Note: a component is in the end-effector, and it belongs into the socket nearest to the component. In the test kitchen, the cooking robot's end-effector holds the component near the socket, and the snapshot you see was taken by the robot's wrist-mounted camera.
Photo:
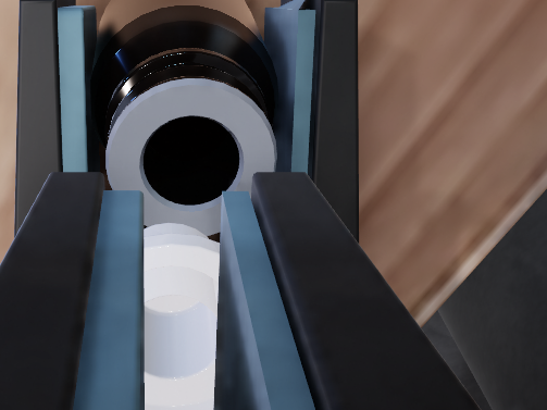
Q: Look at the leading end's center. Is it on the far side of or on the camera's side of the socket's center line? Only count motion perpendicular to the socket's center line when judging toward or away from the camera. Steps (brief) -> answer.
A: Leading end at (169, 270), socket at (191, 165)
Gap along the axis ≈ 17.6 mm
Pushed straight in, it lands at (164, 190)
Its miss has a component of 22.5 px away from the camera
Scale that way ≈ 8.16 px/mm
Offset = 22.5 / 8.16 = 2.8 mm
Final answer: far side

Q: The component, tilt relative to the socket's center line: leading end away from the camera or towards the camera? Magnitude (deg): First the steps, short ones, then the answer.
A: If it were straight, the component would be seen about 31° from end-on
It's seen about 27° from end-on
Its back end leans 31 - 27 = 4° towards the camera, so its leading end points away from the camera
Final answer: away, 4°

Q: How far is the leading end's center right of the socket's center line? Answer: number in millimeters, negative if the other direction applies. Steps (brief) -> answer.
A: Leading end at (169, 270), socket at (191, 165)
Gap along the axis ≈ 17.6 mm
Pushed straight in, it lands at (164, 190)
Its miss has a component of 29.7 px left
Scale that way ≈ 8.96 px/mm
Offset = 29.7 / 8.96 = 3.3 mm
Final answer: -3.3

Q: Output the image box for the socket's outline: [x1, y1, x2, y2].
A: [142, 118, 241, 209]

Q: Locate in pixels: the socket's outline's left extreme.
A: (142, 169)

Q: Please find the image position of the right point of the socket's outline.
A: (241, 160)

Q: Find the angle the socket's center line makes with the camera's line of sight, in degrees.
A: 24°

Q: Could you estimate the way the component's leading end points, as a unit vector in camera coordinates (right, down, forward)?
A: [-0.01, -0.44, 0.90]

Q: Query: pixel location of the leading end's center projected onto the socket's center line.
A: (201, 241)

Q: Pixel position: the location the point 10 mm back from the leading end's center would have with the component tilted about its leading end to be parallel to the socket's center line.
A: (172, 331)
